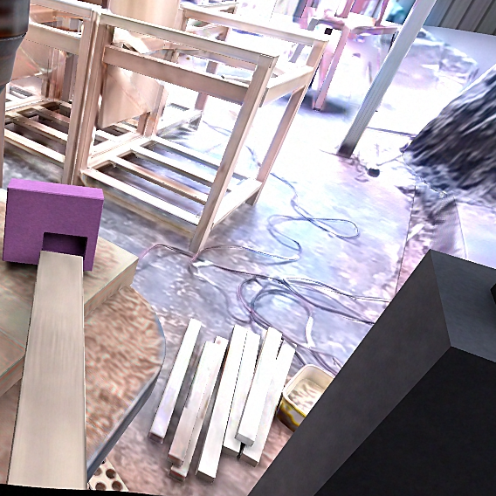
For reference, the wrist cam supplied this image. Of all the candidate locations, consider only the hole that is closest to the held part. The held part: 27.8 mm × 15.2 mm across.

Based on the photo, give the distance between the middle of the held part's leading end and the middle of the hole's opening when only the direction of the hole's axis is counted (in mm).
21.3 mm
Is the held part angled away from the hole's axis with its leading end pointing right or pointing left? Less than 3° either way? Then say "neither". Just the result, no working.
neither
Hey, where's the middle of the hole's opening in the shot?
(64, 246)
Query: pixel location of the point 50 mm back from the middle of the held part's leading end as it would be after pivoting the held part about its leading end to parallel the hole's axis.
(57, 301)
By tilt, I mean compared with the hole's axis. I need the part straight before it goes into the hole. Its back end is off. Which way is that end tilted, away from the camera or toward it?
Away from the camera.
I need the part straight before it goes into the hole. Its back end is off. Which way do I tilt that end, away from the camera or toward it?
Toward the camera.
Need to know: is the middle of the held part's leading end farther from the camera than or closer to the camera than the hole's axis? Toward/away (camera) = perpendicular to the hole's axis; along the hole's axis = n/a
farther
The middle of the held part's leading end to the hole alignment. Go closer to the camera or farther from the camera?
closer
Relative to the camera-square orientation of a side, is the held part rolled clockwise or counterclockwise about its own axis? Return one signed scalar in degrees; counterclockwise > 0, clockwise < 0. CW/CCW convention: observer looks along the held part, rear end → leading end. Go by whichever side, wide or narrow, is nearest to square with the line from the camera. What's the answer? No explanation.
-6
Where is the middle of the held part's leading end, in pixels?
(59, 262)
